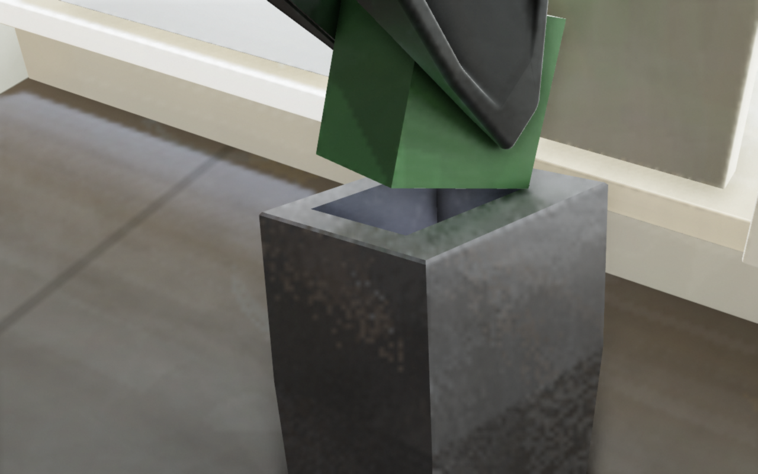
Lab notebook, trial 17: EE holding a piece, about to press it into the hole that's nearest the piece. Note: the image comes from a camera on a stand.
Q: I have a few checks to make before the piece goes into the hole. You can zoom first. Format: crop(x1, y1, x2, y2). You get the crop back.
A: crop(250, 0, 690, 440)
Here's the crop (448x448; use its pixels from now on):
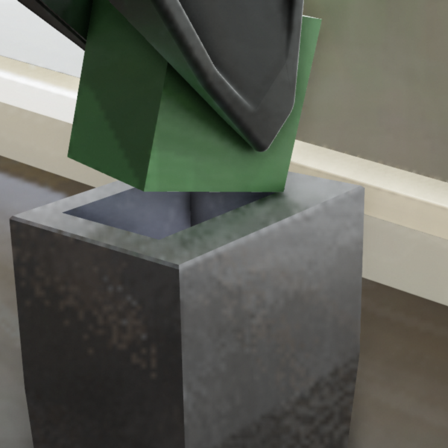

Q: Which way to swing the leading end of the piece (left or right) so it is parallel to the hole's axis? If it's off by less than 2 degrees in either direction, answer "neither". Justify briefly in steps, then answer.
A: Leading end at (176, 174)
10 mm back along its center line: (185, 128)
If it were straight, that would be at (175, 128)
The difference has a component of 10.6 px right
At about 4.86 px/mm, that's 10.6 / 4.86 = 2.2 mm
Its rear end leans asin(2.2 / 10) = 13° that way, so its leading end points left
Answer: right

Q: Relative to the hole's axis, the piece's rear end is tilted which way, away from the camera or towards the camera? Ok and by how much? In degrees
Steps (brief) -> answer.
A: If it were straight, the piece would be seen about 74° from end-on
It's seen about 79° from end-on
Its rear end leans 79 - 74 = 5° away from the camera, so its leading end points towards the camera
Answer: 5 degrees away

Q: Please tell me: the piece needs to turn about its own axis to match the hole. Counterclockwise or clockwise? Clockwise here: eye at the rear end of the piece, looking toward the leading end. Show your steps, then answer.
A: Across its leading end, its midline runs from (103, 173) to (242, 175)
Matched to the hole, that would run from (112, 177) to (232, 172)
So it's rolled about 8° clockwise
Answer: counterclockwise

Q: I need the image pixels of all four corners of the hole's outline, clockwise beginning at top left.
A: (61, 212), (189, 168), (285, 188), (159, 239)

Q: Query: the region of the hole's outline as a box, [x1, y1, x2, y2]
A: [61, 168, 285, 239]

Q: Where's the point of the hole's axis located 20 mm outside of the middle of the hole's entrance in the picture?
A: (172, 107)

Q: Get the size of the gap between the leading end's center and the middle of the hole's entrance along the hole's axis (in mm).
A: 5.6

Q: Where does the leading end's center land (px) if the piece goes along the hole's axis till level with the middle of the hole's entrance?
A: (177, 200)
